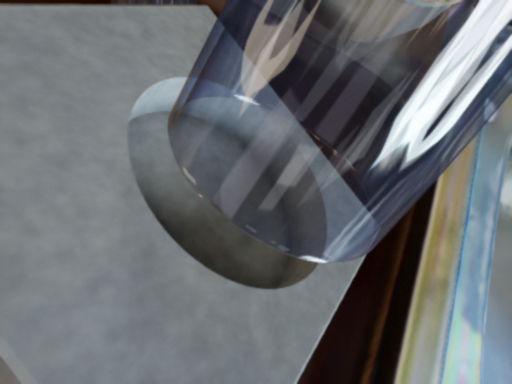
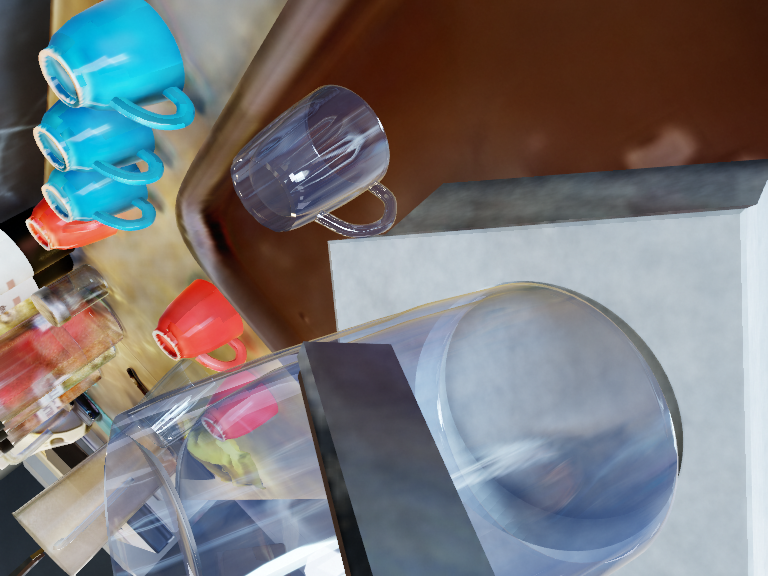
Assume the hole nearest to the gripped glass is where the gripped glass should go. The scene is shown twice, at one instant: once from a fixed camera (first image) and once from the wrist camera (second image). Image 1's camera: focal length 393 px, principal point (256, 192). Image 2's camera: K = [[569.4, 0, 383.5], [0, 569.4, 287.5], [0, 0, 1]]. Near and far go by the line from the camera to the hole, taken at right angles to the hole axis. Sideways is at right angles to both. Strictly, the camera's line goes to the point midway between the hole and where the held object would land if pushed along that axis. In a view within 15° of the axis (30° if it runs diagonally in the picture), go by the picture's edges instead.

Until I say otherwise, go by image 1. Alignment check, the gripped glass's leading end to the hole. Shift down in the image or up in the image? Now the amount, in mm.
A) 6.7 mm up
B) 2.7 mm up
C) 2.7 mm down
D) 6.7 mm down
A
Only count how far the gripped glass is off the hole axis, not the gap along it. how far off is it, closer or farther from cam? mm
farther, 2.7 mm
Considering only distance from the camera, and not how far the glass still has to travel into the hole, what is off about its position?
It is too far from the camera
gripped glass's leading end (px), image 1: (279, 167)
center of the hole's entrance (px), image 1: (242, 172)
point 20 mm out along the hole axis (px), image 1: (280, 139)
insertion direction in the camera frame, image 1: [-0.62, 0.49, 0.62]
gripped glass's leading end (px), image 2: (536, 422)
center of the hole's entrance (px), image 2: (530, 417)
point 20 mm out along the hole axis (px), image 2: (501, 440)
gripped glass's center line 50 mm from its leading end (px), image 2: (398, 479)
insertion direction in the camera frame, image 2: [0.59, -0.14, 0.79]
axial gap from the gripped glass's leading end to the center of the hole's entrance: 11.1 mm
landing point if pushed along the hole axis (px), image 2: (550, 409)
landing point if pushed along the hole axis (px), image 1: (258, 184)
